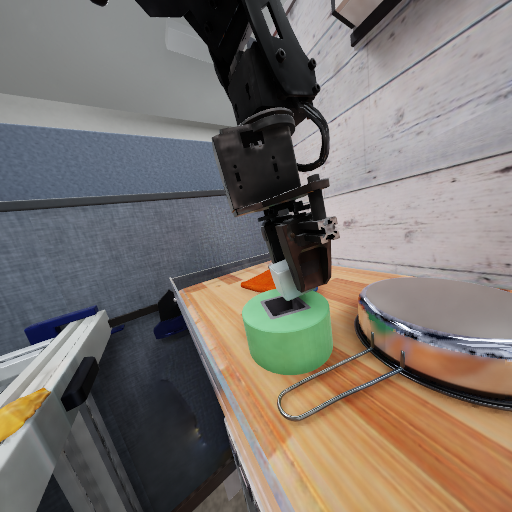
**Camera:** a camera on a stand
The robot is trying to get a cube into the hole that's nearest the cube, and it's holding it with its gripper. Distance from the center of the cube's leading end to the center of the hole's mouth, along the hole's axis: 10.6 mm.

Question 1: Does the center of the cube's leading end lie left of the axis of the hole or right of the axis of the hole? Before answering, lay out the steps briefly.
Bottom at (295, 289), hole at (283, 304)
Gap along the axis ≈ 10.6 mm
Pushed straight in, it lands at (296, 301)
Its miss has a component of 13.8 px right
Scale that way ≈ 1.25 px/mm
Offset = 13.8 / 1.25 = 11.0 mm
Final answer: right
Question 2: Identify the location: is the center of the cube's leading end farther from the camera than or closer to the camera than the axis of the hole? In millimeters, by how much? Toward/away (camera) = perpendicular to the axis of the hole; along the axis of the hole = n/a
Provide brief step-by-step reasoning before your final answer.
Bottom at (295, 289), hole at (283, 304)
Gap along the axis ≈ 10.6 mm
Pushed straight in, it lands at (296, 301)
Its miss has a component of 1.3 px farther from the camera
Scale that way ≈ 0.6 px/mm
Offset = 1.3 / 0.6 = 2.2 mm
Final answer: farther, 2.2 mm
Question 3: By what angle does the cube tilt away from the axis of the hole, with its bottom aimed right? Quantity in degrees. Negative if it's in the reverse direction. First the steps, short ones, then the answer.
Bottom at (295, 289)
20 mm back along its center line: (288, 267)
If it were straight, that would be at (292, 265)
The difference has a component of 4.2 px left
At about 1.31 px/mm, that's 4.2 / 1.31 = 3.2 mm
Its upper end leans asin(3.2 / 20) = 9° that way, so its bottom points right
Final answer: +9
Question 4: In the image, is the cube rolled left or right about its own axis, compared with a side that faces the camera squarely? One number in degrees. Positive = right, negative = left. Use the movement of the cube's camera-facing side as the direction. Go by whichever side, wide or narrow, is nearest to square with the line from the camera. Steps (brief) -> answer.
Across its bottom, its midline runs from (281, 295) to (309, 283)
Square to the camera, that would run from (280, 293) to (310, 285)
So it's rolled about 17° right
Final answer: +17
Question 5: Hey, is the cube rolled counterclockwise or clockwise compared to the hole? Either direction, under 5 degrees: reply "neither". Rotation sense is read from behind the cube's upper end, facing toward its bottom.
neither
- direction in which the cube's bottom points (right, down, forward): [0.33, 0.92, 0.23]
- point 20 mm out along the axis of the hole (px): (279, 281)
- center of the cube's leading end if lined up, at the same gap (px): (281, 292)
